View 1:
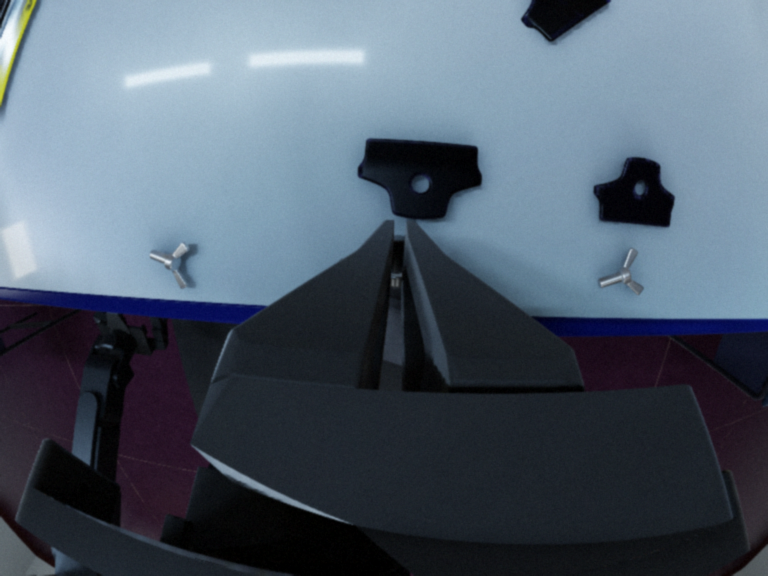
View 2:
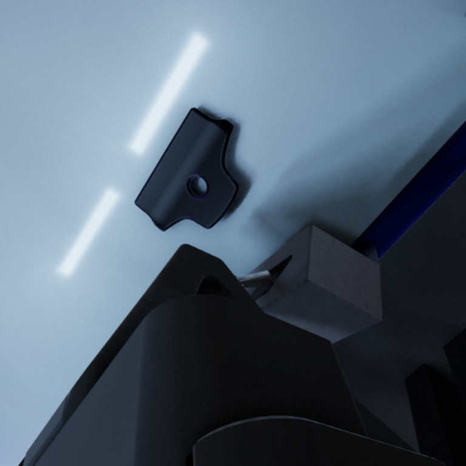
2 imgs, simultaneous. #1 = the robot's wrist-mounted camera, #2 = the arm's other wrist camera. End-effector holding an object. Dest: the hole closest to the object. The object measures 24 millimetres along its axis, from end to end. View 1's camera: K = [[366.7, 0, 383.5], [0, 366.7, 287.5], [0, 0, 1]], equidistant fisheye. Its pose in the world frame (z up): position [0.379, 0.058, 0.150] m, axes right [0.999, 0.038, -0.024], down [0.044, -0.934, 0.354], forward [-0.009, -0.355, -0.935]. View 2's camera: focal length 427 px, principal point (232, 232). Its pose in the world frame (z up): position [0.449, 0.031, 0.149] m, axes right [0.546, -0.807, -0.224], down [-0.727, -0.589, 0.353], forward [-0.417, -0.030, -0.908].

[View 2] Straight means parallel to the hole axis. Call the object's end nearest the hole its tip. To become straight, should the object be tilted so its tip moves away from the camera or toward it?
It should be tilted so its tip moves away from the camera.
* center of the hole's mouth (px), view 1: (412, 295)
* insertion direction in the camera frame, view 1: [-0.03, 0.79, 0.61]
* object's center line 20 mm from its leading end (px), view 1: (397, 248)
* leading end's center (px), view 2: (254, 301)
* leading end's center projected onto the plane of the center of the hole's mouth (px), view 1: (394, 301)
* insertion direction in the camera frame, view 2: [0.84, 0.46, 0.29]
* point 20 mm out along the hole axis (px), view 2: (213, 253)
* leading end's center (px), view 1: (394, 299)
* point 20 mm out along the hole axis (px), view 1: (417, 247)
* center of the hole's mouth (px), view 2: (267, 281)
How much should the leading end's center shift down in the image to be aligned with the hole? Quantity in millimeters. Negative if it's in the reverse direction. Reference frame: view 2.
-7.4
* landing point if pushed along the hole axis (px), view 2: (256, 302)
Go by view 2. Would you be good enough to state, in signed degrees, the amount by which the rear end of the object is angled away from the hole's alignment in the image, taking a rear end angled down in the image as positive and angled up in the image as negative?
-2°
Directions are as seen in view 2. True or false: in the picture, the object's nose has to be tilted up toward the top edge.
True
